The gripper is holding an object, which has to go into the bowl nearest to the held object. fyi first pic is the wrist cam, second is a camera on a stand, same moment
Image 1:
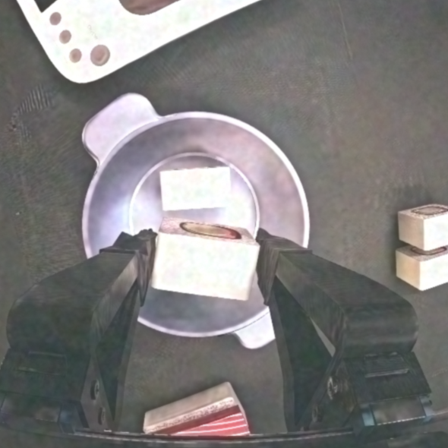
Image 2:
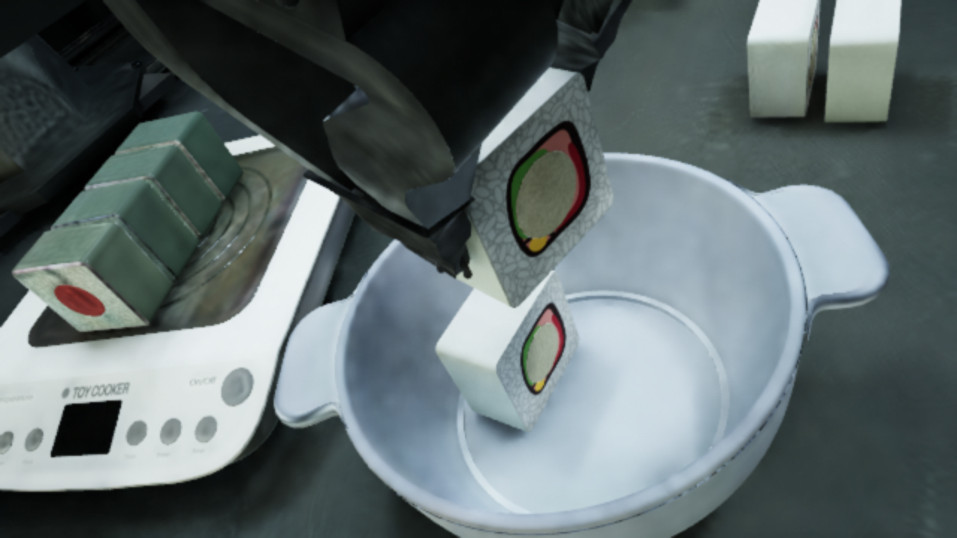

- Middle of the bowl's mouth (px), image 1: (198, 231)
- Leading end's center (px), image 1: (201, 244)
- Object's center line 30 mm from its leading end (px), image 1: (206, 263)
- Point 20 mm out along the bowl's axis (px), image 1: (200, 239)
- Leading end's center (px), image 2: (532, 240)
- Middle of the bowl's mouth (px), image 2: (545, 297)
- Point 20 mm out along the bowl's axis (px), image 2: (525, 243)
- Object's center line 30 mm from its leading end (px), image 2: (495, 138)
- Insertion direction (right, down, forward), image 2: [0.31, 0.67, 0.68]
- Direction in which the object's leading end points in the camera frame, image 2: [0.31, 0.66, 0.68]
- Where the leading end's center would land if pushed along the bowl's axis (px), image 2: (553, 298)
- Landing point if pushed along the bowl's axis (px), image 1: (198, 235)

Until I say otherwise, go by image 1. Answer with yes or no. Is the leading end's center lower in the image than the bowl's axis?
Yes

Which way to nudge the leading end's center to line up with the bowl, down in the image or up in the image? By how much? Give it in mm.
Up, 2.2 mm

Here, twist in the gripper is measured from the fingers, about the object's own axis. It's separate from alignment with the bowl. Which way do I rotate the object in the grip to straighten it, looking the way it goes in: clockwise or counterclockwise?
counterclockwise

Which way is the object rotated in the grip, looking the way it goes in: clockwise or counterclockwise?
clockwise
